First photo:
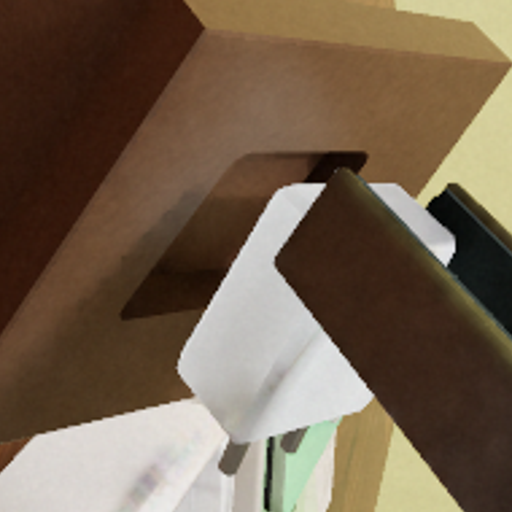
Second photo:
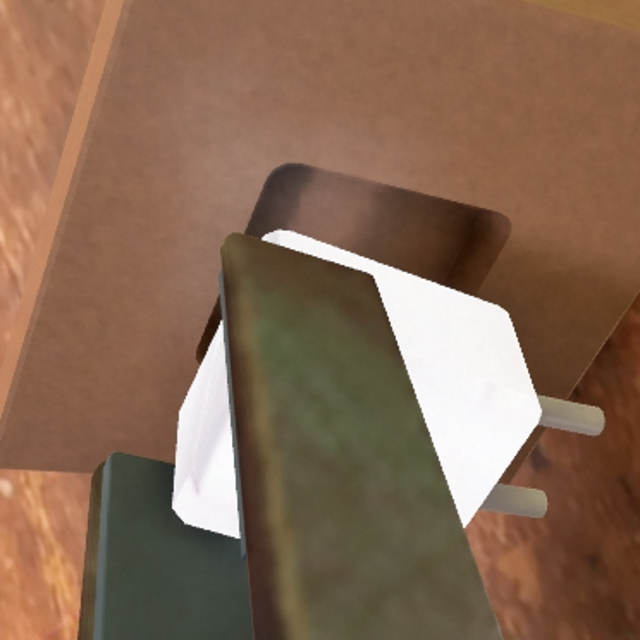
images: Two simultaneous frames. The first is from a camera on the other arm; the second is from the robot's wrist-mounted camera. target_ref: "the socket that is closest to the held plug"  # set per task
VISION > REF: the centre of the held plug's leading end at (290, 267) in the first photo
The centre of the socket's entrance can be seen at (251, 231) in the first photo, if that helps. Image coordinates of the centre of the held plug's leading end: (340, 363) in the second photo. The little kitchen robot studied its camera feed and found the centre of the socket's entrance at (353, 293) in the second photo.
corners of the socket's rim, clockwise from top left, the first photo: (230, 152), (373, 151), (268, 297), (114, 322)
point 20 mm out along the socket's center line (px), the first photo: (300, 303)
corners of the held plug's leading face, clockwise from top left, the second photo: (267, 221), (520, 295), (402, 482), (171, 428)
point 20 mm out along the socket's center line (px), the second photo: (381, 383)
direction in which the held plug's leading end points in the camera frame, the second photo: [-0.06, -0.48, 0.88]
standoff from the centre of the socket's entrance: 1.43 cm
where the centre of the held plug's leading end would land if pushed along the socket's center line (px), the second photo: (323, 300)
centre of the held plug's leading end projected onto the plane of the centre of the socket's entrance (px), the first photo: (255, 216)
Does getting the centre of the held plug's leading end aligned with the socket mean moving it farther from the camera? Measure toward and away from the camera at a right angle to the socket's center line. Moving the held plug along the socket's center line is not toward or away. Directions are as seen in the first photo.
yes
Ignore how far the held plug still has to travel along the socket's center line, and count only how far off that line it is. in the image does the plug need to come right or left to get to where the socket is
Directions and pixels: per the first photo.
left
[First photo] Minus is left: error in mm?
2.5 mm
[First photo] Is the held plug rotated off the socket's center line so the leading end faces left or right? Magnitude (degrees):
left, 8.2°
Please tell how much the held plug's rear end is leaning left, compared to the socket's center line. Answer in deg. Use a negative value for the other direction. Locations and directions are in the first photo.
-8.2
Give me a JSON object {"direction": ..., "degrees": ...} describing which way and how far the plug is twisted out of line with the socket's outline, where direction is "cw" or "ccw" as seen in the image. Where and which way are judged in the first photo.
{"direction": "cw", "degrees": 2.2}
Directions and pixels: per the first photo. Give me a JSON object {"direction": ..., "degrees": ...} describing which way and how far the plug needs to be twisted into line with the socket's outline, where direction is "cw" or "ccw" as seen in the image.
{"direction": "ccw", "degrees": 2.2}
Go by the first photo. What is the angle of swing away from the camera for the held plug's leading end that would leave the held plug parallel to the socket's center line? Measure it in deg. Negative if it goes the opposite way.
-4.0
